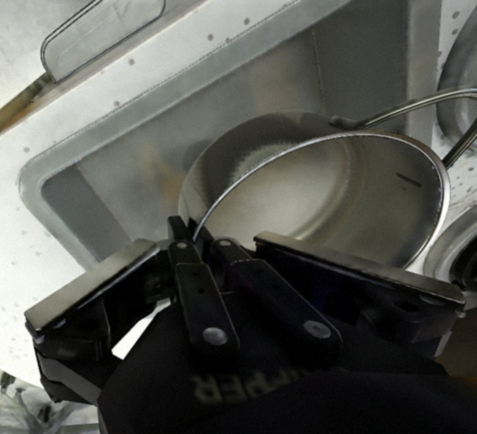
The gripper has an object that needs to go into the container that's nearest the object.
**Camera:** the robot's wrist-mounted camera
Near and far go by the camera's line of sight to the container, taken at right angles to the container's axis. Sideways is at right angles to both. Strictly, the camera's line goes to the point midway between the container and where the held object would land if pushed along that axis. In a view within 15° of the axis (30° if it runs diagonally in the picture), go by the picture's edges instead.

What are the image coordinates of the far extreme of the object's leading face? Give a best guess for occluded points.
x=289, y=237

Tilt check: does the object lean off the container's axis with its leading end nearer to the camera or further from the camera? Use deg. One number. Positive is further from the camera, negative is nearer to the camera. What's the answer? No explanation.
1

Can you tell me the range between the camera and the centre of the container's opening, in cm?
21.5 cm

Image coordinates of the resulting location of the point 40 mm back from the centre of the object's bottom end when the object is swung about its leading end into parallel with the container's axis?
x=288, y=229

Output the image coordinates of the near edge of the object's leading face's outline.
x=221, y=140

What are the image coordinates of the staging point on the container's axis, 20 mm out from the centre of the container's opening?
x=241, y=215

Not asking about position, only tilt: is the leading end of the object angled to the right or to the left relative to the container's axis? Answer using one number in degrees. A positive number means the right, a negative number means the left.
0

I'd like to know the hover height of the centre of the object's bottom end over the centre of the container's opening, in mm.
2 mm

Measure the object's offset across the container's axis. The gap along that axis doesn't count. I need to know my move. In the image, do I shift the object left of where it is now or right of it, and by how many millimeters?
Left of it, 17 mm

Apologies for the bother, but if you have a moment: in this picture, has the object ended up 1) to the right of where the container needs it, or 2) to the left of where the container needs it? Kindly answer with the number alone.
1

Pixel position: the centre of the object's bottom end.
x=259, y=194

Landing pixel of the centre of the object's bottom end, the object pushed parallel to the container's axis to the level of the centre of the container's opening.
x=258, y=193

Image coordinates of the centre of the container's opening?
x=231, y=199
